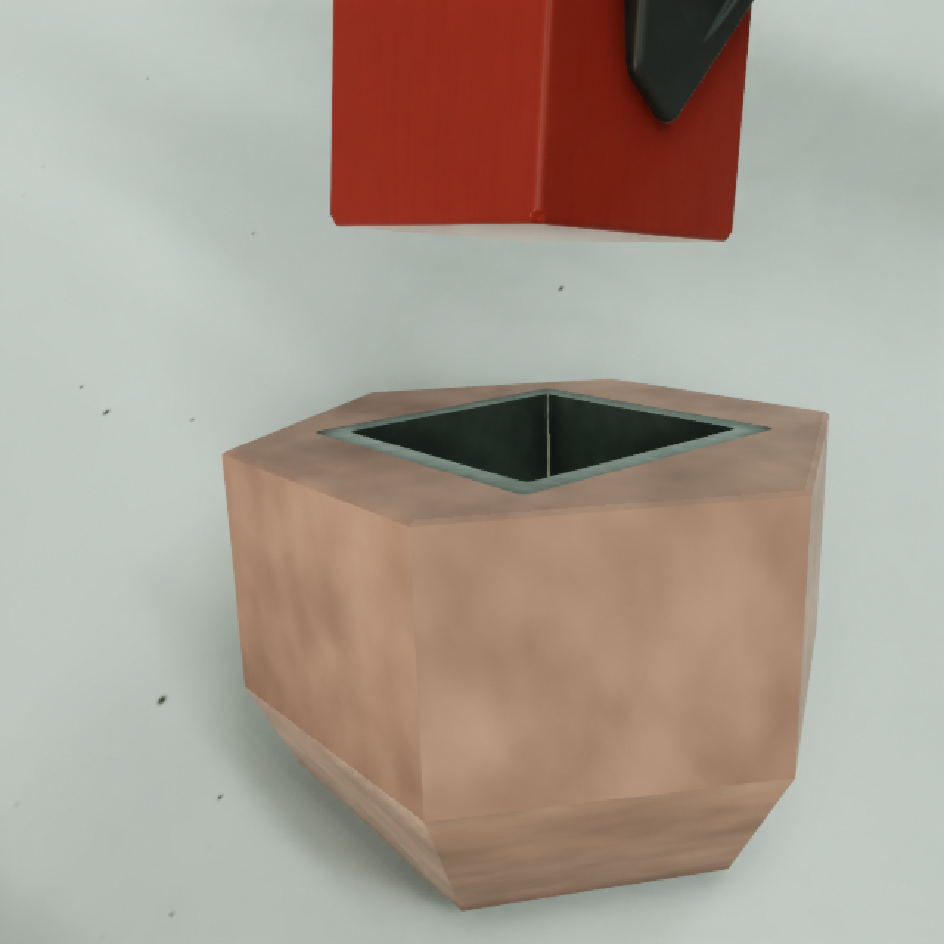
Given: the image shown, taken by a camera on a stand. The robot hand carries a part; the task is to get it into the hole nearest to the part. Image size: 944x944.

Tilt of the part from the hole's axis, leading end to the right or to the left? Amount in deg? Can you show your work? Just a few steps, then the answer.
Leading end at (530, 234)
30 mm back along its center line: (539, 51)
If it were straight, that would be at (527, 49)
The difference has a component of 12.2 px to the right
At about 5.99 px/mm, that's 12.2 / 5.99 = 2.0 mm
Its rear end leans asin(2.0 / 30) = 4° that way, so its leading end points to the left
=> left, 4 degrees

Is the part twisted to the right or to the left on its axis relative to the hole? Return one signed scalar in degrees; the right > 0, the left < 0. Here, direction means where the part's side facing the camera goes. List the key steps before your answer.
Across its leading end, its midline runs from (435, 234) to (646, 234)
Matched to the hole, that would run from (443, 235) to (637, 233)
So it's rolled about 5° to the right
=> +5

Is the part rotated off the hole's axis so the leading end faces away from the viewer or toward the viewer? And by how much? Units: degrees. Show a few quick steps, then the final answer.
If it were straight, the part would be seen about 88° from end-on
It's seen about 92° from end-on
Its rear end leans 92 - 88 = 4° away from the viewer, so its leading end points toward the viewer
=> toward, 4 degrees
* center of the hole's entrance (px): (538, 430)
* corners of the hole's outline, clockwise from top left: (348, 431), (546, 393), (736, 428), (526, 482)
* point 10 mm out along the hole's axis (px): (537, 376)
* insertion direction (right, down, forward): [0.03, 0.97, 0.26]
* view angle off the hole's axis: 77 degrees
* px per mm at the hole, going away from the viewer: 1.2
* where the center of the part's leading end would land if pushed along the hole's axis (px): (533, 433)
